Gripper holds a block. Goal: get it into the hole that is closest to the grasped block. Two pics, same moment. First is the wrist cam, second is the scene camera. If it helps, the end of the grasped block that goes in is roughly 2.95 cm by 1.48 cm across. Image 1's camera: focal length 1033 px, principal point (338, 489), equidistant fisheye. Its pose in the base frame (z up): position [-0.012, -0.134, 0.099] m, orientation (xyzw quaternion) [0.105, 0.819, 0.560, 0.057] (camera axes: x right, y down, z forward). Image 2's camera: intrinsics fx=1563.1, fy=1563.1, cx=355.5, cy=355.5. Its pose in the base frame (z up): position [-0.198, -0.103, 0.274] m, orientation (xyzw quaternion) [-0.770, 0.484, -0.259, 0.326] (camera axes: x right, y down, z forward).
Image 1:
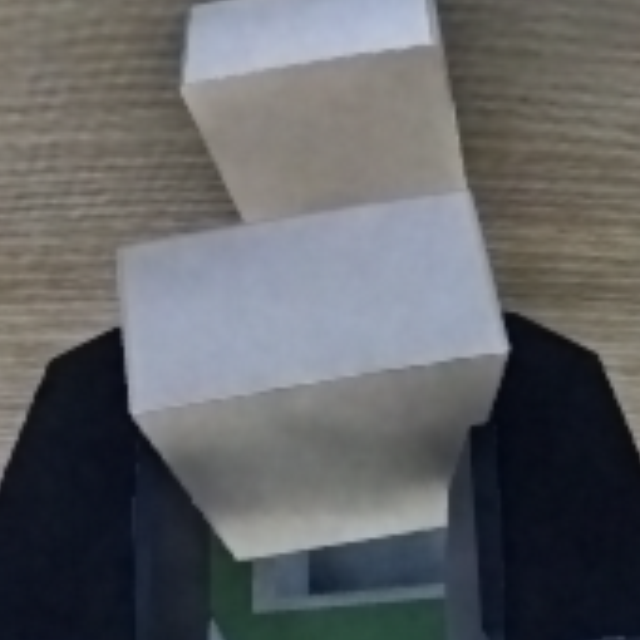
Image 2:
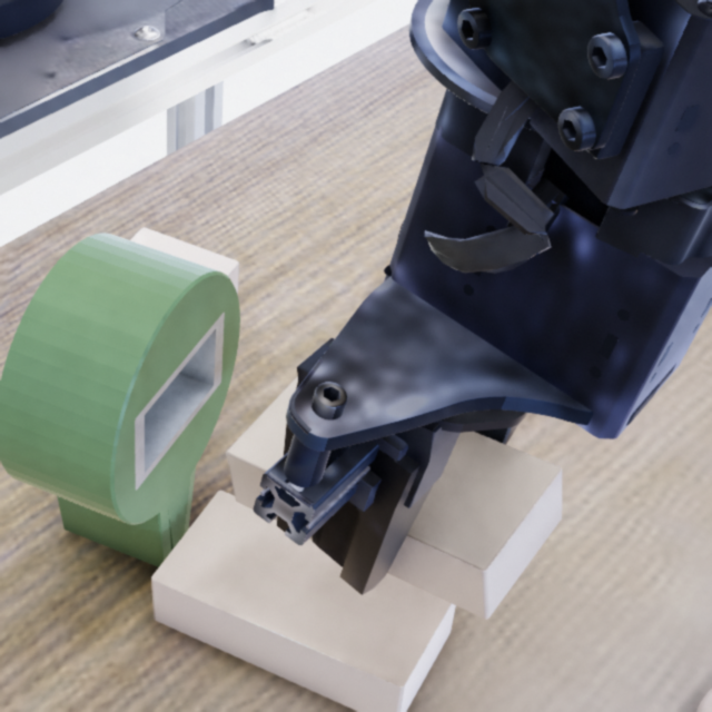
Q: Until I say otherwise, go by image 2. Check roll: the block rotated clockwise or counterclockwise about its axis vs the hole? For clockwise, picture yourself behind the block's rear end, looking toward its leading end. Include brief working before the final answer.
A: Across its leading end, its midline runs from (229, 477) to (312, 387)
Matched to the hole, that would run from (228, 471) to (313, 393)
So it's rolled about 7° counterclockwise
Answer: counterclockwise

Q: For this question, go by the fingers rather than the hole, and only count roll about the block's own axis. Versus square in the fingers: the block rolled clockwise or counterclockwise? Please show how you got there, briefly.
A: Across its leading end, its midline runs from (229, 477) to (312, 387)
Square in the fingers, that would run from (228, 470) to (313, 395)
So it's rolled about 8° counterclockwise
Answer: counterclockwise

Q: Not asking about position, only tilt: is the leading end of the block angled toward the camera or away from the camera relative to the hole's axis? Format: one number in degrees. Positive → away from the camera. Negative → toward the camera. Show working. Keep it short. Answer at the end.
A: If it were straight, the block would be seen about 73° from end-on
It's seen about 61° from end-on
Its rear end leans 73 - 61 = 12° toward the camera, so its leading end points away from the camera
Answer: 12

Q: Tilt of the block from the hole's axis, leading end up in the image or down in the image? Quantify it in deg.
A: up, 3°
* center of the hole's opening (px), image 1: (374, 537)
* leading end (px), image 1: (338, 488)
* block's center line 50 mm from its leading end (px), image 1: (311, 344)
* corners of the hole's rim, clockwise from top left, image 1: (275, 497), (472, 475), (480, 580), (276, 598)
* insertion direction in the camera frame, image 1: [0.24, 0.35, 0.91]
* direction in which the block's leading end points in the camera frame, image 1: [0.05, 0.25, 0.97]
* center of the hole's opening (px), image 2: (180, 399)
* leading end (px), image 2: (272, 431)
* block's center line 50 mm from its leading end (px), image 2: (480, 522)
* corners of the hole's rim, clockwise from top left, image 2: (216, 328), (214, 385), (144, 473), (144, 415)
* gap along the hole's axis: 21.1 mm
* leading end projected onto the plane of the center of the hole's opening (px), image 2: (181, 398)
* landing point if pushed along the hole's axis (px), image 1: (371, 537)
